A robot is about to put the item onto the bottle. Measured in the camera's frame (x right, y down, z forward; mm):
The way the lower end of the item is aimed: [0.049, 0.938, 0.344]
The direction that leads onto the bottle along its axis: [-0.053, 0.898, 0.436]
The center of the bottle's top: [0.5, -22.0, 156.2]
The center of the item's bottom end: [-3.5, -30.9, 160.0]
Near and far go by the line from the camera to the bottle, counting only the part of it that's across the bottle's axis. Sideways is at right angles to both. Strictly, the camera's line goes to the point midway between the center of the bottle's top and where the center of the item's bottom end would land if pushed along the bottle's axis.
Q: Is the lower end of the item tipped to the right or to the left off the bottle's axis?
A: Right
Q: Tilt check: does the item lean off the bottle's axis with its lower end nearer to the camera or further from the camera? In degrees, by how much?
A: 6° nearer
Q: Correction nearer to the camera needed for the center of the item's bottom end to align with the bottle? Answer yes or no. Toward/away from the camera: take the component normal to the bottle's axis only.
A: Yes
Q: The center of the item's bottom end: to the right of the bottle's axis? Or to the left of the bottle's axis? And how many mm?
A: 4 mm left
